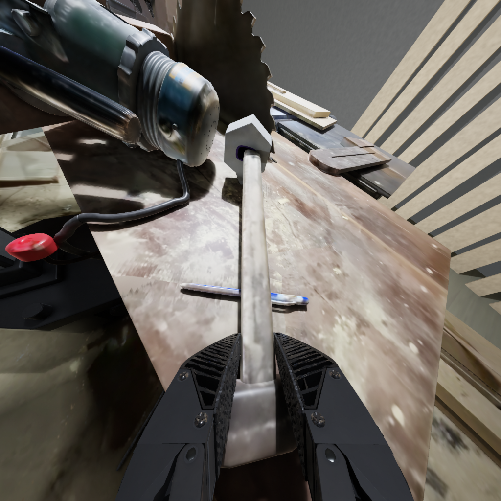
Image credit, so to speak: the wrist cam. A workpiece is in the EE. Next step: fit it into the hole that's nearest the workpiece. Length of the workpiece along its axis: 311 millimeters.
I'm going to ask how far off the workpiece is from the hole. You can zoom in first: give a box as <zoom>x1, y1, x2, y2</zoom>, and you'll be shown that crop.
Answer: <zoom>210, 120, 310, 220</zoom>
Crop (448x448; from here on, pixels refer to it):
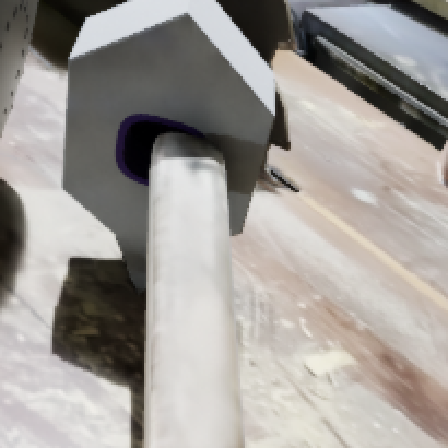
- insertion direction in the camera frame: [0.07, -0.83, 0.56]
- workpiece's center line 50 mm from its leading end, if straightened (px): [177, 231]
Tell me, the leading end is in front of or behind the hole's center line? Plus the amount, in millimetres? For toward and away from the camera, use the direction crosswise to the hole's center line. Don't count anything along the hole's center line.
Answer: in front, 2 mm
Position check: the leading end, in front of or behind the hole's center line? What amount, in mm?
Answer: in front, 2 mm
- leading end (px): [186, 158]
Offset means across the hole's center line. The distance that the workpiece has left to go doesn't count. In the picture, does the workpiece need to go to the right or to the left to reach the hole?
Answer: It needs to go to the left.
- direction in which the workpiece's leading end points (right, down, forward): [-0.02, -0.89, 0.45]
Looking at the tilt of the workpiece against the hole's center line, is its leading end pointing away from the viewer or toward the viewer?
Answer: toward
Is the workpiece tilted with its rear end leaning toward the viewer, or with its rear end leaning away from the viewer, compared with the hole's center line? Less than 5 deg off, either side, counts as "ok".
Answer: away
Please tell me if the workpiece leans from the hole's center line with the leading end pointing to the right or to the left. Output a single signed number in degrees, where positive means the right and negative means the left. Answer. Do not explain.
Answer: -6
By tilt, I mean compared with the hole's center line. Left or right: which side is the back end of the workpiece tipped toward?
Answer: Right
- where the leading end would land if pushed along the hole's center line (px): [187, 155]
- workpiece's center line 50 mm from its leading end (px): [190, 251]
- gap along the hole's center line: 2 mm
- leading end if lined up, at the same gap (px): [162, 158]
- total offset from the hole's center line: 9 mm
